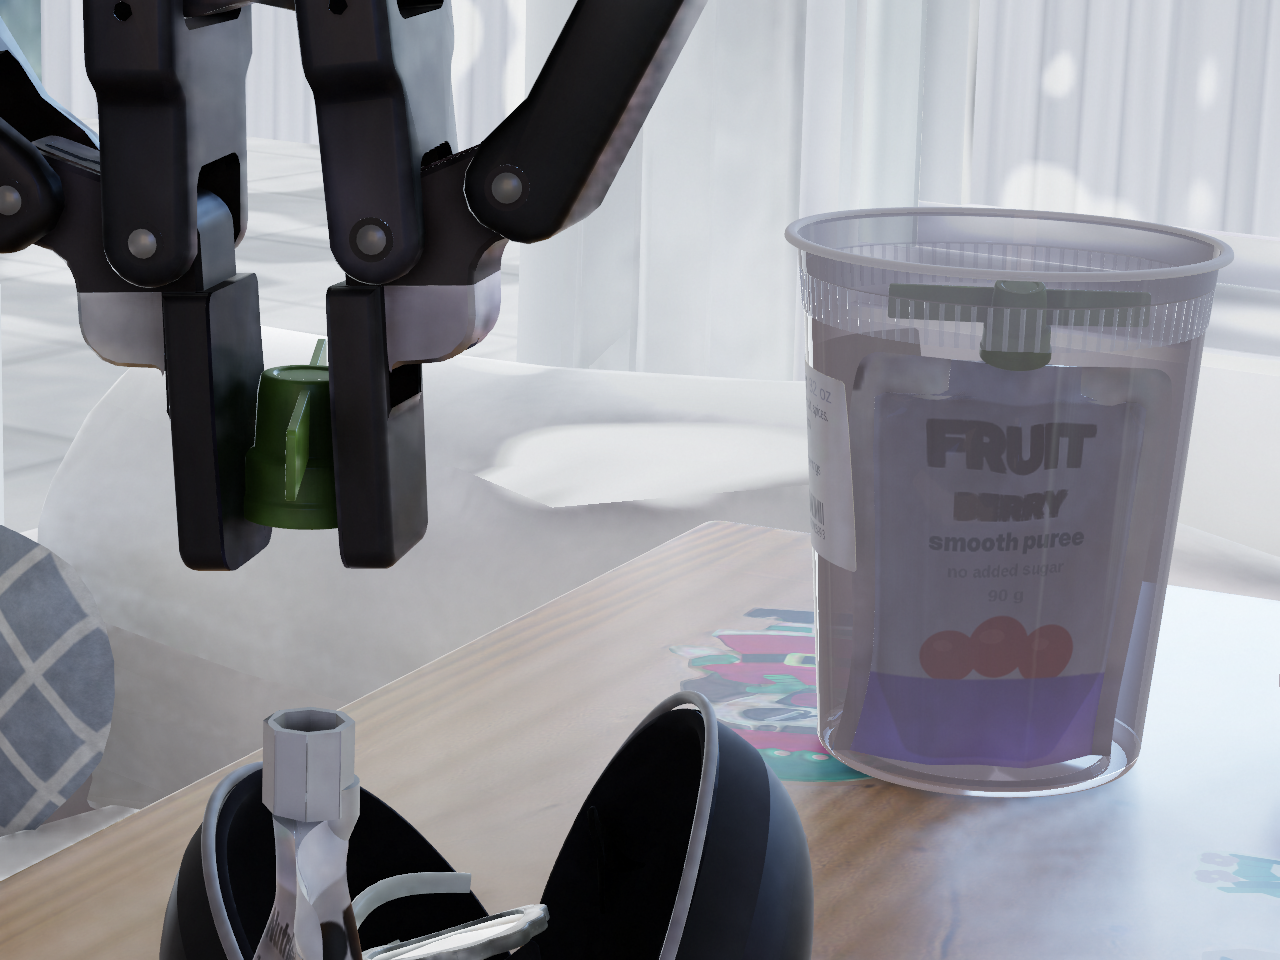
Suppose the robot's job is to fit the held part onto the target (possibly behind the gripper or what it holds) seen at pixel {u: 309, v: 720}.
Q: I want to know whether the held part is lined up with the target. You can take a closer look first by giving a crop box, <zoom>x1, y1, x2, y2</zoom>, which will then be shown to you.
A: <zoom>0, 340, 520, 860</zoom>
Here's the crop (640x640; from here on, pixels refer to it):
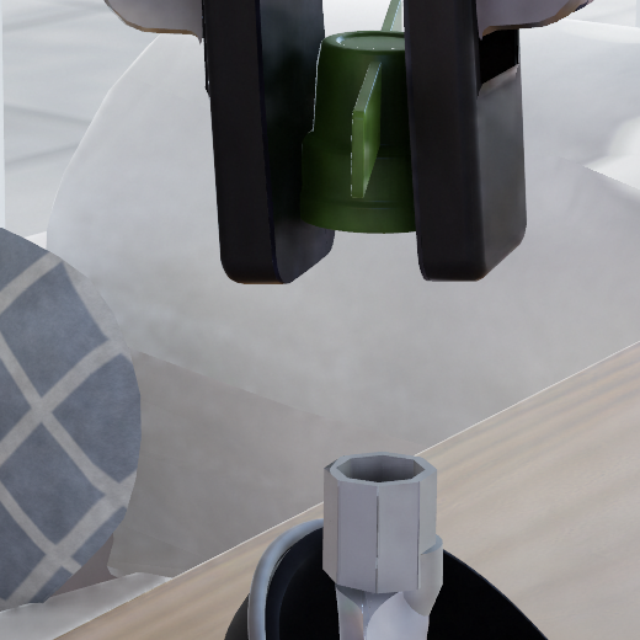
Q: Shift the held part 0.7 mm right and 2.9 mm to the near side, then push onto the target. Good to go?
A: Yes. It's already straight, so go ahead.
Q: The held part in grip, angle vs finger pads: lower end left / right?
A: Left
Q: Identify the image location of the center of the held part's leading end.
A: (377, 216)
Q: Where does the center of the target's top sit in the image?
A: (380, 468)
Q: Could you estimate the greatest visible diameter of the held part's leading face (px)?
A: 165 px
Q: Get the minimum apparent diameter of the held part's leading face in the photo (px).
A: 41 px
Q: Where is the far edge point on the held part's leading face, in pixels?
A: (377, 196)
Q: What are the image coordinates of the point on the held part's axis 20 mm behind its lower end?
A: (381, 39)
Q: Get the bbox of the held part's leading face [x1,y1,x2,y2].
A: [295, 196, 459, 237]
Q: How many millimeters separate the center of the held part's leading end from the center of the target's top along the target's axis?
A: 28.3 mm
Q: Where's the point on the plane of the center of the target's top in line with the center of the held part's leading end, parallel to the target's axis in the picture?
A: (374, 460)
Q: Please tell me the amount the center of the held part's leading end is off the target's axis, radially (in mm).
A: 3.0 mm
